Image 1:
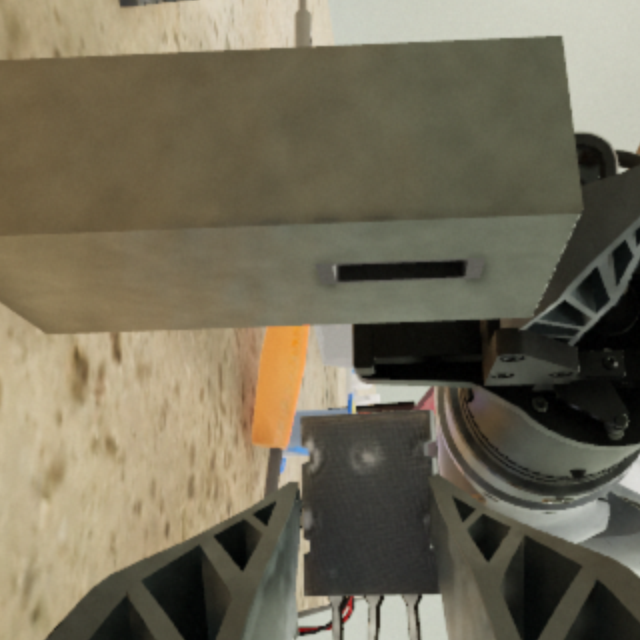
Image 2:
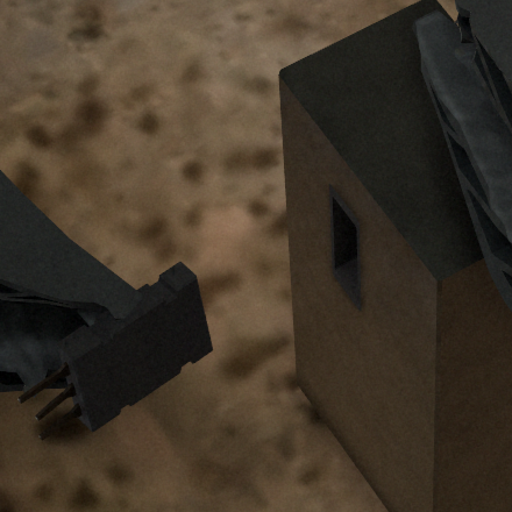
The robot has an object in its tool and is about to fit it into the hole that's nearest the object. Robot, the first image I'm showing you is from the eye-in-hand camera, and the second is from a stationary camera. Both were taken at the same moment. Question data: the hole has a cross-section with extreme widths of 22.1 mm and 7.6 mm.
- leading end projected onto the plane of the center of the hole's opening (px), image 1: [364, 257]
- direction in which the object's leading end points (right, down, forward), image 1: [-0.04, -0.98, 0.20]
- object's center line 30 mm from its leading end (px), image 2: [52, 403]
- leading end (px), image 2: [197, 306]
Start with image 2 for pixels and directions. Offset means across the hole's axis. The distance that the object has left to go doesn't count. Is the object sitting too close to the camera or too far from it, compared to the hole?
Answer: Too far
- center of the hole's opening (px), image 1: [400, 271]
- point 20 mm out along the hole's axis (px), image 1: [404, 388]
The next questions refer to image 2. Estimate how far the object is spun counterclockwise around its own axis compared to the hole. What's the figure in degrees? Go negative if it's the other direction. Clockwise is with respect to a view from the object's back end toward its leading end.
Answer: 9
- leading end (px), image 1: [367, 413]
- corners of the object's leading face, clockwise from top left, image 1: [299, 416], [430, 408], [434, 411], [308, 417]
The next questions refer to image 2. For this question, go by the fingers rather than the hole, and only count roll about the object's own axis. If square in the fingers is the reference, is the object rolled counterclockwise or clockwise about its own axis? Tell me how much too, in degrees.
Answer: counterclockwise, 12°
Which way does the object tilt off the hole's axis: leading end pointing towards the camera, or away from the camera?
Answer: away
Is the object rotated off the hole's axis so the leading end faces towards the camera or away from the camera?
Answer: away
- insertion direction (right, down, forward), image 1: [-0.03, -0.94, 0.33]
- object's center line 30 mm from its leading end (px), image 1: [375, 626]
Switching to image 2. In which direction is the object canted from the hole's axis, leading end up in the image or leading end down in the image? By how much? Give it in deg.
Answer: up, 6°
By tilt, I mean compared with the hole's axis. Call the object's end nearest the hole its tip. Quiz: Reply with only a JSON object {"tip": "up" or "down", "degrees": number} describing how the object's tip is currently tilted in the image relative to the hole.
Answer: {"tip": "up", "degrees": 6}
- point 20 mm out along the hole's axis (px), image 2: [242, 302]
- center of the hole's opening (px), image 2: [345, 248]
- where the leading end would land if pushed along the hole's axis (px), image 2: [325, 239]
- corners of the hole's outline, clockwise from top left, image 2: [332, 195], [356, 227], [358, 300], [334, 269]
